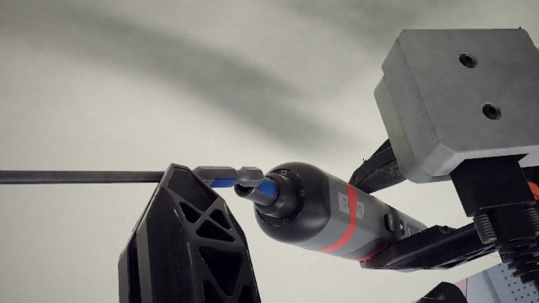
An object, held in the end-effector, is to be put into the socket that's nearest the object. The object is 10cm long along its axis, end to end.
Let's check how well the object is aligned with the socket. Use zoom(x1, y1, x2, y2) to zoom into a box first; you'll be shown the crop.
zoom(190, 110, 320, 240)
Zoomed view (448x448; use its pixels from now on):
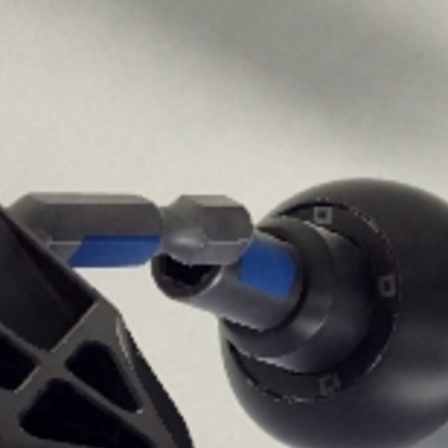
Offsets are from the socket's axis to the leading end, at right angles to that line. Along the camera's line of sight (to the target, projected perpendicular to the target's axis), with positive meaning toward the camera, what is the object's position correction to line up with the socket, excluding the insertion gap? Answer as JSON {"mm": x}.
{"mm": -7.6}
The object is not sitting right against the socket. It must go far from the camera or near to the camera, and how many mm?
Far from the camera, by 7.6 mm.
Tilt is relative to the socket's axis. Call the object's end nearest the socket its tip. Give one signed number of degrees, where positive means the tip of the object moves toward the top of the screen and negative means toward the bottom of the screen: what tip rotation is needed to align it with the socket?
-17
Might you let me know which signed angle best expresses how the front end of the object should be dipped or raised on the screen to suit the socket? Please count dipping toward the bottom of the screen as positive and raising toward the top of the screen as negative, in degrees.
+17°
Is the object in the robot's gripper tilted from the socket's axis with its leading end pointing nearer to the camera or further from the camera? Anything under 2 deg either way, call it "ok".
nearer
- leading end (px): (235,229)
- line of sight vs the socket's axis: 38 deg
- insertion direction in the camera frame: [0.54, 0.27, 0.80]
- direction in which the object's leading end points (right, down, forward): [0.73, 0.03, 0.68]
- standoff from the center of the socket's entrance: 3.7 mm
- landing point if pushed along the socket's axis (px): (255,237)
